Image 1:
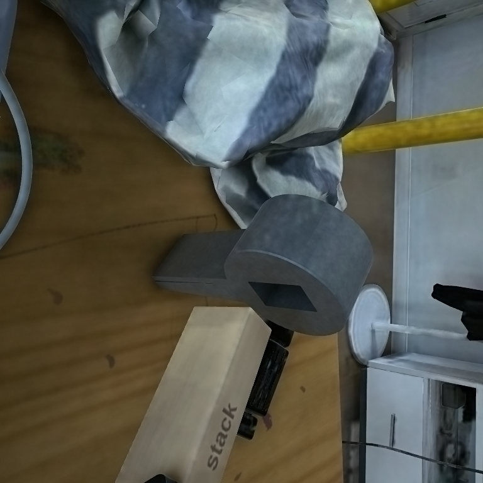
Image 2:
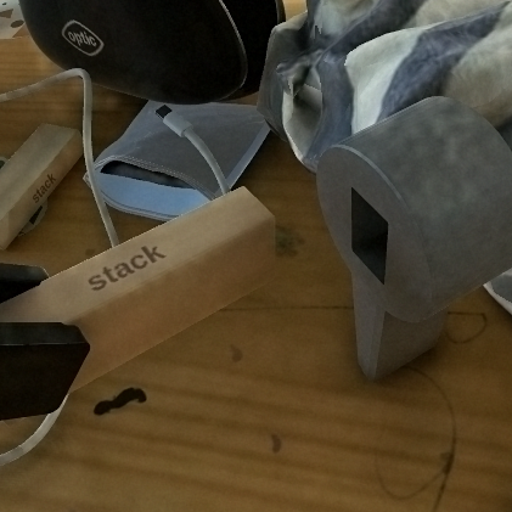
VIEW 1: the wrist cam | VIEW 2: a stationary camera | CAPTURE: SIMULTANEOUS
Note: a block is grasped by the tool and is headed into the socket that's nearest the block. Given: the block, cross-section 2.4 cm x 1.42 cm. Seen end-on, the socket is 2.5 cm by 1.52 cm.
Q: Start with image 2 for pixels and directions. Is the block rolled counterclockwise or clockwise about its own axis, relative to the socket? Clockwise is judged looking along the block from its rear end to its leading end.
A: clockwise

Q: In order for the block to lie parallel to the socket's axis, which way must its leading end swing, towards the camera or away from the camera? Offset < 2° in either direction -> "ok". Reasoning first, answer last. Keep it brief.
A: If it were straight, the block would be seen about 77° from end-on
It's seen about 68° from end-on
Its rear end leans 77 - 68 = 9° towards the camera, so its leading end points away from the camera
Answer: towards

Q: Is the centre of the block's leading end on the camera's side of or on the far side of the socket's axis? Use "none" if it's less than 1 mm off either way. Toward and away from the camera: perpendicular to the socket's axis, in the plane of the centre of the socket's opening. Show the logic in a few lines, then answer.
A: Image 2: leading end at [260, 233], socket at [368, 238]
Image 1: leading end at [232, 317], socket at [281, 296]
Let g be the gap along the axis, d the offset away from image 2's camera, and s the offset downward in image 2
s ≈ -14.3 mm
In image 2 it looks 24.1 mm out along the axis: 0.92 g + 0.39 d + 0.02 s = 24.1
In image 1 it looks -10.8 mm across the axis (right is positive): -0.99 d + 0.11 s = -10.8
Solving: g = 22.6 mm, d = 9.3 mm
Answer: far side

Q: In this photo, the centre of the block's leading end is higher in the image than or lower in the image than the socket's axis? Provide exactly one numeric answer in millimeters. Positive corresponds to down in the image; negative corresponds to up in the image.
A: -14.3
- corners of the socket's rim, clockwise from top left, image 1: [247, 281], [300, 285], [317, 312], [265, 305]
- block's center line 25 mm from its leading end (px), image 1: [204, 388]
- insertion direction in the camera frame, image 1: [0.47, -0.72, 0.51]
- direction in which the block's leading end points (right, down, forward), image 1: [0.33, -0.78, 0.53]
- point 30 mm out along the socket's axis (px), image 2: [268, 292]
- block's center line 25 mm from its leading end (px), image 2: [178, 276]
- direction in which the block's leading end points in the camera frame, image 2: [0.81, -0.47, 0.35]
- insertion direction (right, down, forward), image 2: [0.86, -0.47, 0.20]
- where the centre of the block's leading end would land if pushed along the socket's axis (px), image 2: [331, 196]
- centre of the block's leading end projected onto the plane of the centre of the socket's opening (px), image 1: [263, 266]
